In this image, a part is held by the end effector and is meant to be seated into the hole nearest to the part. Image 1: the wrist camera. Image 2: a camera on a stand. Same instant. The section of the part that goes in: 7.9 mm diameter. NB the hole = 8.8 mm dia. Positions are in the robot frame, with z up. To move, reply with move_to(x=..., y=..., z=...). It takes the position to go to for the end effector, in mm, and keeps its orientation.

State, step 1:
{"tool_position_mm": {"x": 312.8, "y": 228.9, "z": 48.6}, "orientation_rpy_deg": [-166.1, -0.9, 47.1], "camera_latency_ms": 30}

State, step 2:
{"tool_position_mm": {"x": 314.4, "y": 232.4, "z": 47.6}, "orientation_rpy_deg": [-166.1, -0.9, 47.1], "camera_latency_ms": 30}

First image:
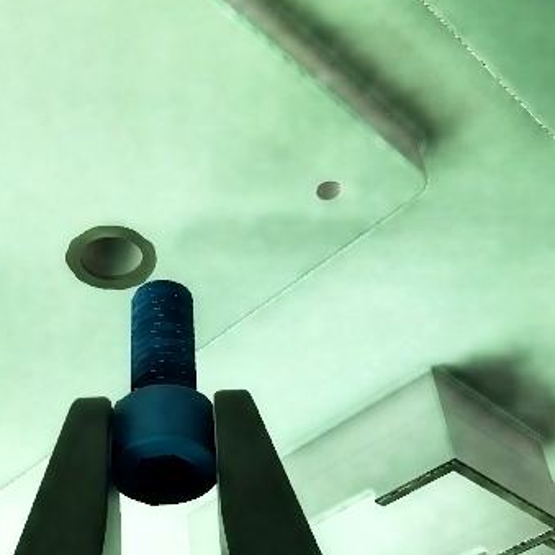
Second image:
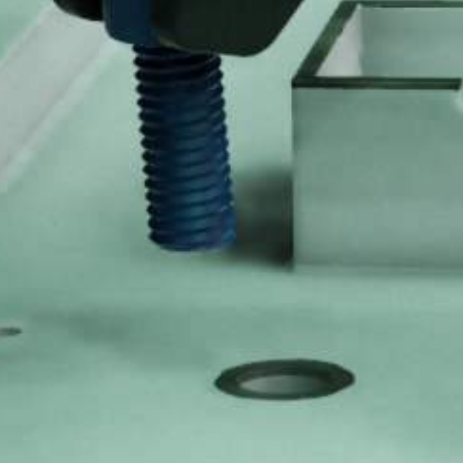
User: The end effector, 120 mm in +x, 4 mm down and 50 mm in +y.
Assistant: move_to(x=434.4, y=282.4, z=43.6)

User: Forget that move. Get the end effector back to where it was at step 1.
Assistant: move_to(x=312.8, y=228.9, z=48.6)

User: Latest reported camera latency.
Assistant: 30 ms
